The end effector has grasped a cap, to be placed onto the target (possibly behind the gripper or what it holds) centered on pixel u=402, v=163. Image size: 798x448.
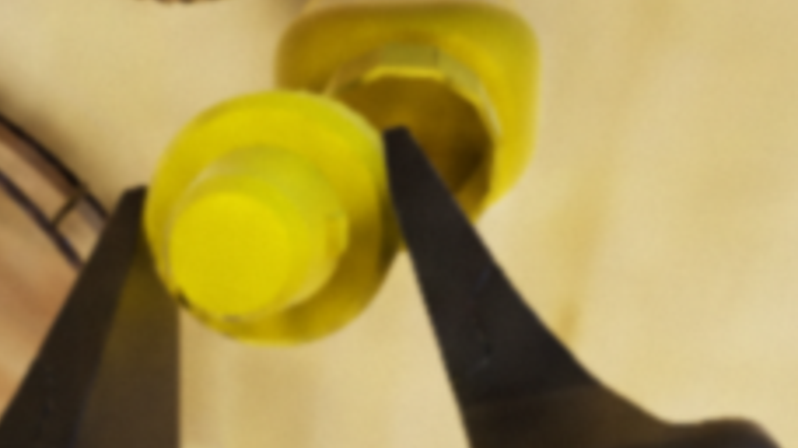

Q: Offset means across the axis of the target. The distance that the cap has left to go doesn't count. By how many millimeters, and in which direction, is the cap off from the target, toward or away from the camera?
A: 10 mm away from the camera

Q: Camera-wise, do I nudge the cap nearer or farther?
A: nearer

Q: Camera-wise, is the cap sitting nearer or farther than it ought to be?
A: farther

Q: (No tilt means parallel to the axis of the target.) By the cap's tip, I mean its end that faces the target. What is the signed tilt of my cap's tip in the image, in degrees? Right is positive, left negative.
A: 5°

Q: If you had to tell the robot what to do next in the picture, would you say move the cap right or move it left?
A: I'd say move it right.

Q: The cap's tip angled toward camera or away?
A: away

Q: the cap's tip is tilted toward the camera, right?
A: no

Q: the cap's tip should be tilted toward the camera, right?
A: yes
